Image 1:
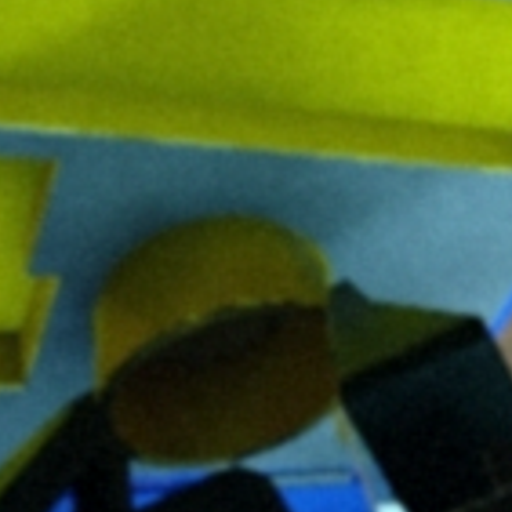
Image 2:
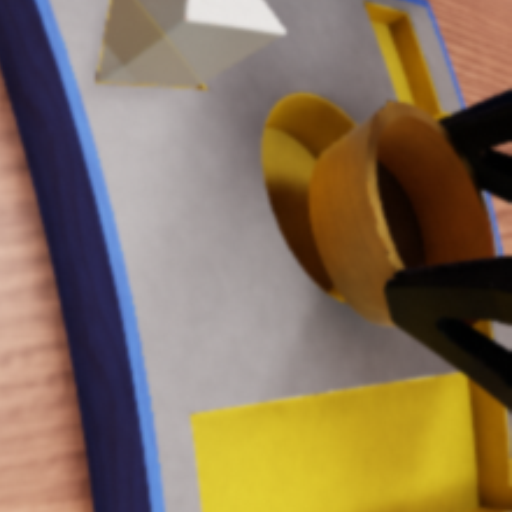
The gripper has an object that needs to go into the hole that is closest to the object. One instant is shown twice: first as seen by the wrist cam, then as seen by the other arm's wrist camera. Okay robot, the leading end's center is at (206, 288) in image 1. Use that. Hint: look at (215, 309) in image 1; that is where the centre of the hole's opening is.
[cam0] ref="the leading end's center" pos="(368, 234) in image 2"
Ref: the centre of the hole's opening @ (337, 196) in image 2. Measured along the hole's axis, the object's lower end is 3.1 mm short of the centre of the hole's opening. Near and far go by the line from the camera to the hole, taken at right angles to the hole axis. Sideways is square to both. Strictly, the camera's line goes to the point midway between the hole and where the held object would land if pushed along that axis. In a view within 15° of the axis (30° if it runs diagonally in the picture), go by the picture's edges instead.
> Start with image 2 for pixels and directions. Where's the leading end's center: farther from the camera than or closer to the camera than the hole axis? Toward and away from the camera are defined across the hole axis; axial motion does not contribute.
Farther
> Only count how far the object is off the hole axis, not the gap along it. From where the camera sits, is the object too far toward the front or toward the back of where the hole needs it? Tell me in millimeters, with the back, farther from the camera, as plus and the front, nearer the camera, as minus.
+4 mm
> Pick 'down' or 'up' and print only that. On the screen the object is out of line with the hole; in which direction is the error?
down
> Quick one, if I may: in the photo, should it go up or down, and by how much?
Up, 12 mm
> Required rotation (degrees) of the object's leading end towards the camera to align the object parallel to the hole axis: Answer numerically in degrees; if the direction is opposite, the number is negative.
0.9
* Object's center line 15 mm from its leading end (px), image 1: (221, 345)
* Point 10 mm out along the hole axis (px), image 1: (224, 344)
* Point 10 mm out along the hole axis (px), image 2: (363, 188)
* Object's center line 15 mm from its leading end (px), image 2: (406, 222)
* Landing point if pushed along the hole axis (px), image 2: (360, 236)
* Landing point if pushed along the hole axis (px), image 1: (203, 278)
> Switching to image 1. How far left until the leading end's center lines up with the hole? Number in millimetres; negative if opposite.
-1
